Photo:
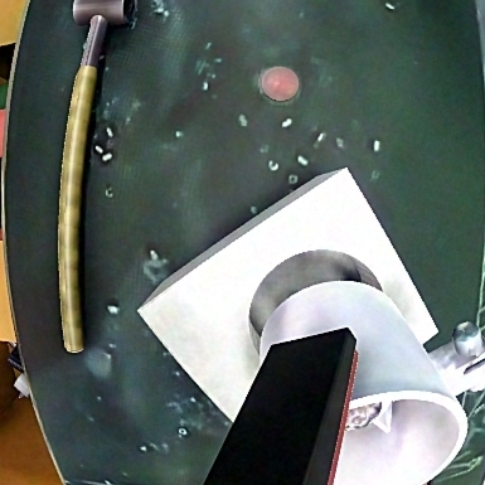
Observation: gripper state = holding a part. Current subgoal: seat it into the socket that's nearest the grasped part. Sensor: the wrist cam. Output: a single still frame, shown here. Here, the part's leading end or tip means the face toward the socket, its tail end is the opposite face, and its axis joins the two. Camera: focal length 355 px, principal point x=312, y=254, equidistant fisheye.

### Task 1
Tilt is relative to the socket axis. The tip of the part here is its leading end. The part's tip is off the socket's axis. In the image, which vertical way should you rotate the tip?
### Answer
Down
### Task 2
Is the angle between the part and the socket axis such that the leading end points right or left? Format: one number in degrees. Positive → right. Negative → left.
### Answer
3
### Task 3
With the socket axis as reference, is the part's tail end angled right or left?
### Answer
Left
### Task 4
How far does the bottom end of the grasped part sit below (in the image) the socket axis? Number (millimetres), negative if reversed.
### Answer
6.7
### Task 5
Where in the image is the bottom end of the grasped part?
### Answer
x=333, y=344
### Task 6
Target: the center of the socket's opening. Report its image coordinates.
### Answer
x=320, y=319
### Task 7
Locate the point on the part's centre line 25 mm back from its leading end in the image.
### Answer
x=347, y=390
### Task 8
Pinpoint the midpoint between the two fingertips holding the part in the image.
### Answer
x=367, y=409
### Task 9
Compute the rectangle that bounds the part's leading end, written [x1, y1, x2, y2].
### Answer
[260, 280, 402, 395]
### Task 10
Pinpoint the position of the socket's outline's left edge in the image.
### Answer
x=248, y=324
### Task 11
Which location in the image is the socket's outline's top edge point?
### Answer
x=320, y=249
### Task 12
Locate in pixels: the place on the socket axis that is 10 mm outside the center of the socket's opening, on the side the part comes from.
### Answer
x=326, y=328
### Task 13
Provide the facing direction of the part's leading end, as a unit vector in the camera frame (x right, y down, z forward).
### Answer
[-0.14, -0.39, 0.91]
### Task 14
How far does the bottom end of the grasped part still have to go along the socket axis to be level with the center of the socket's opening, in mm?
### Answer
10.7 mm
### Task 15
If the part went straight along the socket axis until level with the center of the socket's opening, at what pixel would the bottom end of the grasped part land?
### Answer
x=326, y=334
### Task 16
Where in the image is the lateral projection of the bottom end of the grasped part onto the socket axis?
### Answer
x=326, y=329
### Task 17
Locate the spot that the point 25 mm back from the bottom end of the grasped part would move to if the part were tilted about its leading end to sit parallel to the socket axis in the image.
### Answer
x=353, y=374
